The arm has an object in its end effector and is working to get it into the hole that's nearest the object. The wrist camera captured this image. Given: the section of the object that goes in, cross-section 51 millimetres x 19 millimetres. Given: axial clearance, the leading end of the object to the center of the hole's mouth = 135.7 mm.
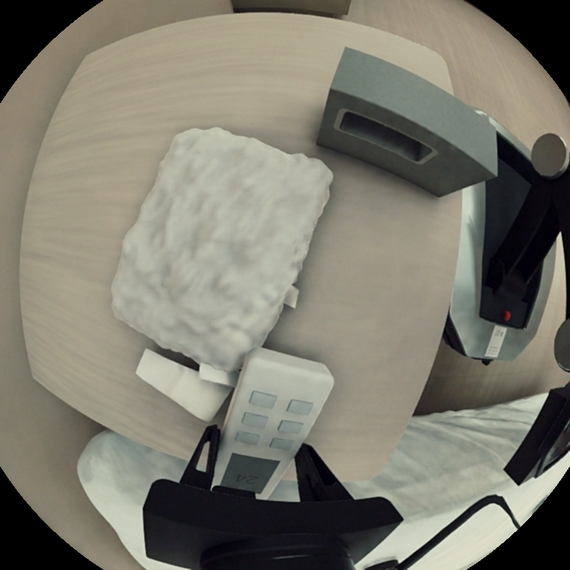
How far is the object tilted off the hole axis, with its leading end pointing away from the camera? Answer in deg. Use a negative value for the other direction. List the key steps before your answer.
Leading end at [293, 361]
50 mm back along its center line: [266, 425]
If it were straight, that would be at [269, 425]
The difference has a component of 1.4 px towards the camera
At about 0.96 px/mm, that's 1.4 / 0.96 = 1.5 mm
Its rear end leans asin(1.5 / 50) = 2° that way, so its leading end points away from the camera
Answer: +2
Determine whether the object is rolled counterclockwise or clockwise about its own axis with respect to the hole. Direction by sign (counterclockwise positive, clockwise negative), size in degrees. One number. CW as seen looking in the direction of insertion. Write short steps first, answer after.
Across its leading end, its midline runs from [253, 350] to [330, 369]
Matched to the hole, that would run from [253, 347] to [331, 372]
So it's rolled about 8° clockwise
Answer: -8
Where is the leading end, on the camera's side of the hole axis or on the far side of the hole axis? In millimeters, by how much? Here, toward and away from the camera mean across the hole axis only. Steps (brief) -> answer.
Leading end at [293, 361], hole at [385, 137]
Gap along the axis ≈ 135.7 mm
Pushed straight in, it lands at [363, 136]
Its miss has a component of 5.0 px away from the camera
Scale that way ≈ 0.93 px/mm
Offset = 5.0 / 0.93 = 5.4 mm
Answer: far side, 5.4 mm
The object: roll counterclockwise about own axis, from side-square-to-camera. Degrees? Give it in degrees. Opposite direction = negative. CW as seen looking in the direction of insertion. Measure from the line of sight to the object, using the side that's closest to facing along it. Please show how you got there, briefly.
Across its leading end, its midline runs from [253, 350] to [330, 369]
Square to the camera, that would run from [255, 345] to [332, 375]
So it's rolled about 19° clockwise
Answer: -19
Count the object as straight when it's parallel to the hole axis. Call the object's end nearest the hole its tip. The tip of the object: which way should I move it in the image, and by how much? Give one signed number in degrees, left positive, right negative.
2°
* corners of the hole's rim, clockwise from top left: [345, 110], [434, 150], [417, 162], [338, 129]
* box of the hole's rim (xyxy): [338, 110, 434, 162]
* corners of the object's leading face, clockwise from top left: [253, 343], [326, 363], [335, 377], [253, 357]
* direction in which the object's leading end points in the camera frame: [0.34, -0.94, -0.09]
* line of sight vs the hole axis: 54 deg
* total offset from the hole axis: 13.7 mm
